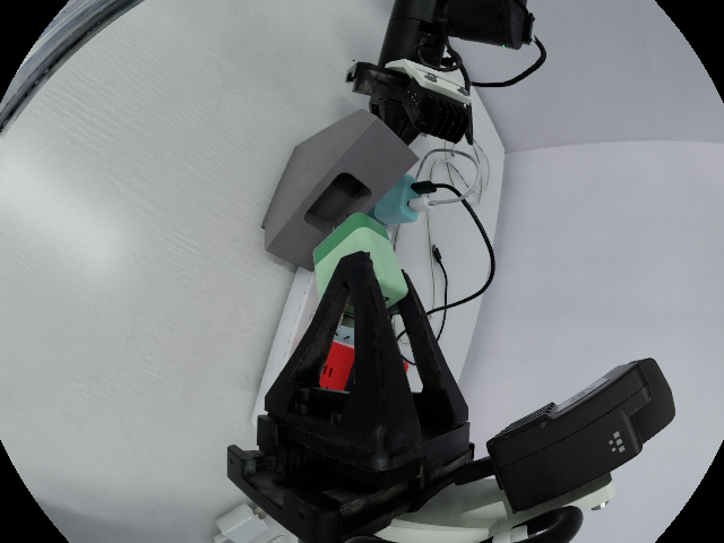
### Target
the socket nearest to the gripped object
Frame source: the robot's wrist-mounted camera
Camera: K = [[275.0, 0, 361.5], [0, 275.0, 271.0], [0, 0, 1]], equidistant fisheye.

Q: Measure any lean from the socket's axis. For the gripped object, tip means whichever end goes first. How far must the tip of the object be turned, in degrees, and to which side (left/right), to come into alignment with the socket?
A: 6 degrees, left
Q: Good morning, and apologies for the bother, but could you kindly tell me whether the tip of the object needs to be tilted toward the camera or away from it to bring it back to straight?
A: Away
